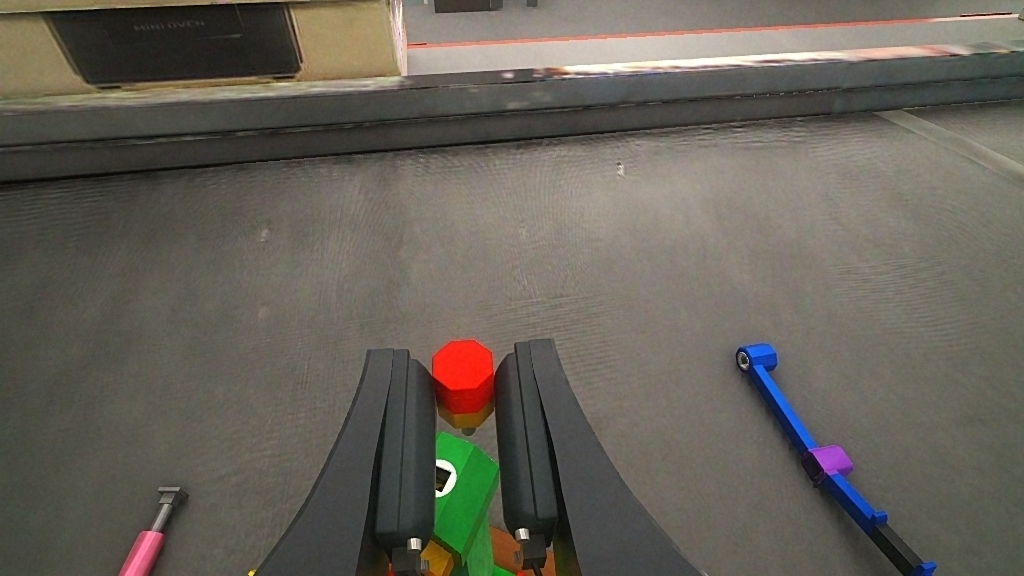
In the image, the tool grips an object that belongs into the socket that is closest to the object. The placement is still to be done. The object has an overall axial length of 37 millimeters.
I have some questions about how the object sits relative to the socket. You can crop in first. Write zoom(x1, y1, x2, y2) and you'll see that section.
zoom(420, 340, 570, 490)
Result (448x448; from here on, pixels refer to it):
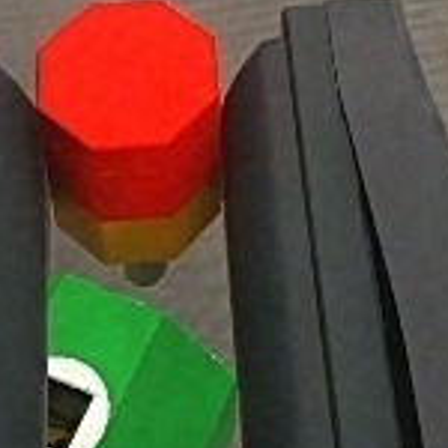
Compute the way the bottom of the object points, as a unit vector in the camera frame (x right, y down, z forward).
[-0.02, 0.70, 0.71]
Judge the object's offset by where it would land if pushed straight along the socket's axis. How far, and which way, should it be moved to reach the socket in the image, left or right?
12.6 mm left
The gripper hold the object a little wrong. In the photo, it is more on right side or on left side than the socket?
Right side
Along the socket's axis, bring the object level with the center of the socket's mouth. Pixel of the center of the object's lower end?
[154, 357]
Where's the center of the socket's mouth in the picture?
[51, 412]
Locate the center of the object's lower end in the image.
[145, 273]
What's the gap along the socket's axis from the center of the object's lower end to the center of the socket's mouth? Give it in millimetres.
19.4 mm
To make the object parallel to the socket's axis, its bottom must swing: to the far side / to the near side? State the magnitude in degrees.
near side, 1 deg
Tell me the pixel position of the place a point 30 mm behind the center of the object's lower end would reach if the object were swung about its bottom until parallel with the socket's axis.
[126, 108]
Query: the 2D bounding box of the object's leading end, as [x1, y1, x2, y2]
[123, 253, 166, 293]
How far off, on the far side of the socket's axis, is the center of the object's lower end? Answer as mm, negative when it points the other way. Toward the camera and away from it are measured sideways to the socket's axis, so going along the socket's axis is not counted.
3.6
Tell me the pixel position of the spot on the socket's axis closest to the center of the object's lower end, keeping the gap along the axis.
[32, 329]
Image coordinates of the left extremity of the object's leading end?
[124, 277]
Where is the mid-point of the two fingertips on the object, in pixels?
[131, 80]
